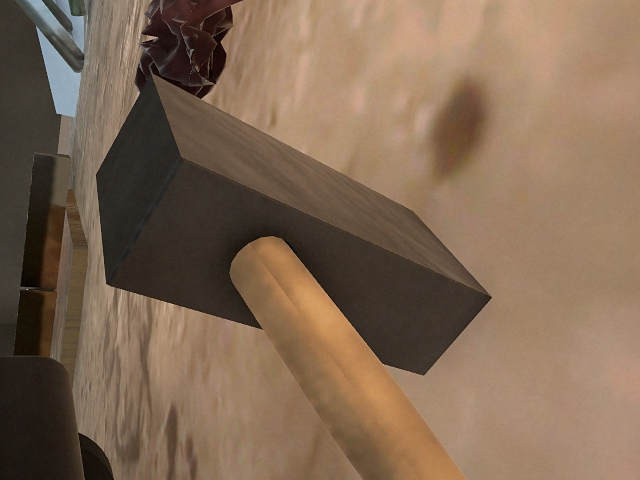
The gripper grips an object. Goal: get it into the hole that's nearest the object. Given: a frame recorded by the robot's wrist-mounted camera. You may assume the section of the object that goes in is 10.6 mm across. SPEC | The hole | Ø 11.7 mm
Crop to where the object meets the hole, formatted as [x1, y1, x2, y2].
[150, 160, 450, 460]
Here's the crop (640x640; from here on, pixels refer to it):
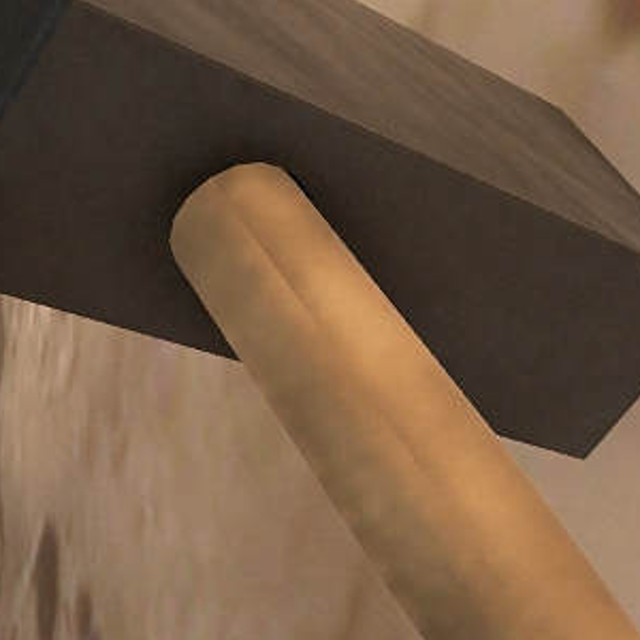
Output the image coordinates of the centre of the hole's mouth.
(246, 228)
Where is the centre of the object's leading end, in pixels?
(235, 220)
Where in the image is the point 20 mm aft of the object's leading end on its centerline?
(368, 405)
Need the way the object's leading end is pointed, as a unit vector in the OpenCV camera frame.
[-0.51, -0.59, 0.63]
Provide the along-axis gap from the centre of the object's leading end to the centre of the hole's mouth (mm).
2.4
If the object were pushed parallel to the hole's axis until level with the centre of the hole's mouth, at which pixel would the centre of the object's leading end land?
(226, 202)
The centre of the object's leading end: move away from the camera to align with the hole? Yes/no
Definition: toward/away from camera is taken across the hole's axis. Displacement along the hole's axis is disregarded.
Yes
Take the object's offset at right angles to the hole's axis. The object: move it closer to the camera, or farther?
Farther
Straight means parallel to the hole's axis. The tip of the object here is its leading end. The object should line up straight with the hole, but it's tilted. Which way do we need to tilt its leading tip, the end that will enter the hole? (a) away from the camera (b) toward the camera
a
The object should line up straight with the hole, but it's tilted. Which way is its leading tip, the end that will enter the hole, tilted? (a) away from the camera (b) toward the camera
b
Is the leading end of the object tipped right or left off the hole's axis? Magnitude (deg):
8.4° left
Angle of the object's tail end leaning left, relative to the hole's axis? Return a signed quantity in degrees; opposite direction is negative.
-8.4
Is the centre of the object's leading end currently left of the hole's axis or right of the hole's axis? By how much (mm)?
0.5 mm left
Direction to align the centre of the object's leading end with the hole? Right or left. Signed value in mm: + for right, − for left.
0.5
